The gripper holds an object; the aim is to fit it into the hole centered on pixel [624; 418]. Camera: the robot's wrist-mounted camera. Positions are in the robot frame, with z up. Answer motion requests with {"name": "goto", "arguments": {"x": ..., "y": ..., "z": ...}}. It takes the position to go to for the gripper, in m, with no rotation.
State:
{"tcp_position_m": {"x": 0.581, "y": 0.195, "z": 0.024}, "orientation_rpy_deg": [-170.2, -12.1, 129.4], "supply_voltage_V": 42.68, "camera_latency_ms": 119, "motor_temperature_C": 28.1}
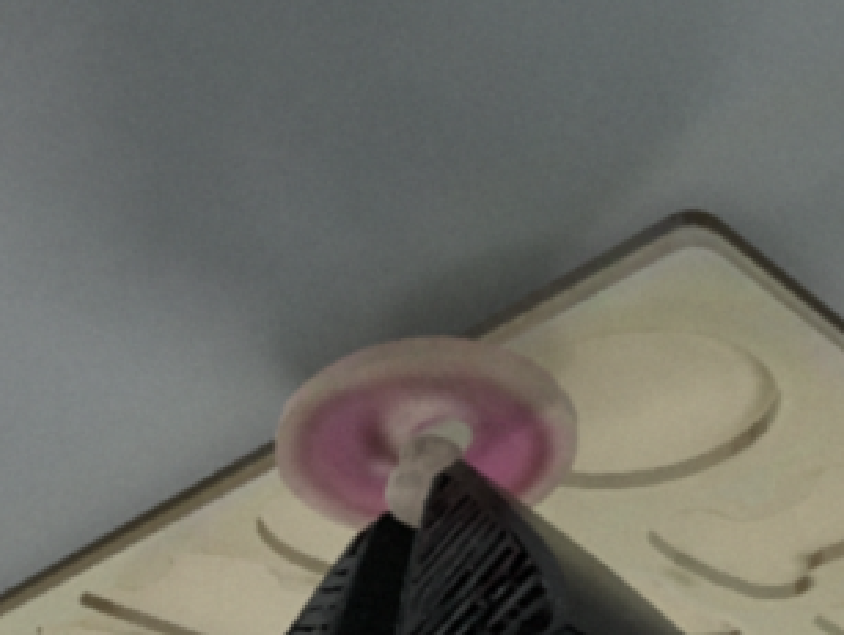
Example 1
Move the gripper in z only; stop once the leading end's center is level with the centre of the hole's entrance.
{"name": "goto", "arguments": {"x": 0.581, "y": 0.195, "z": 0.016}}
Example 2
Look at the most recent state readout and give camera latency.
119 ms
